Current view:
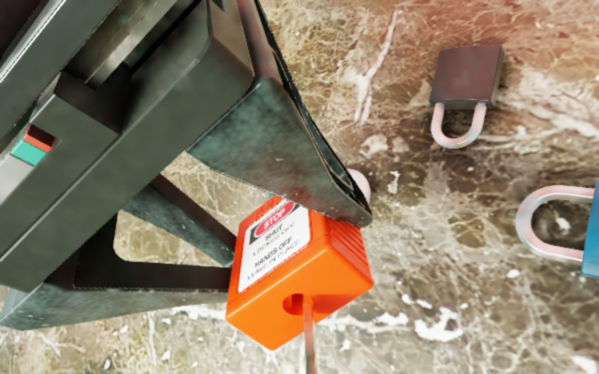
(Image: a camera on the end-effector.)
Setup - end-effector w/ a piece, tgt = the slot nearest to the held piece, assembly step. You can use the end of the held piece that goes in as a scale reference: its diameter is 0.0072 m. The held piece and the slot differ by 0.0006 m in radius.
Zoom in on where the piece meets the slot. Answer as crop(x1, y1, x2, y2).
crop(230, 234, 370, 374)
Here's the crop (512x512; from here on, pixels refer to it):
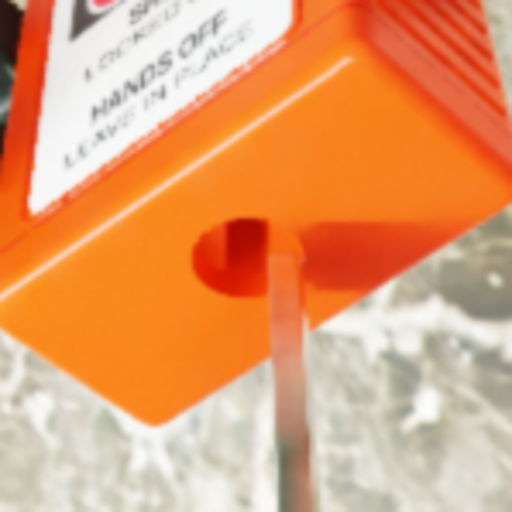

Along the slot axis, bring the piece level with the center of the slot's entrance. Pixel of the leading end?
[285, 252]

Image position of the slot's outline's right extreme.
[304, 255]

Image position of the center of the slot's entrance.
[247, 258]

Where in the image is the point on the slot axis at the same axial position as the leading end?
[247, 269]

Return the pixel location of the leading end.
[286, 263]

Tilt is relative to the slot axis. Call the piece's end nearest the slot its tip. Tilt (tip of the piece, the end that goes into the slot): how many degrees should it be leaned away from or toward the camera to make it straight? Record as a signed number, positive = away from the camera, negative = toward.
-4°
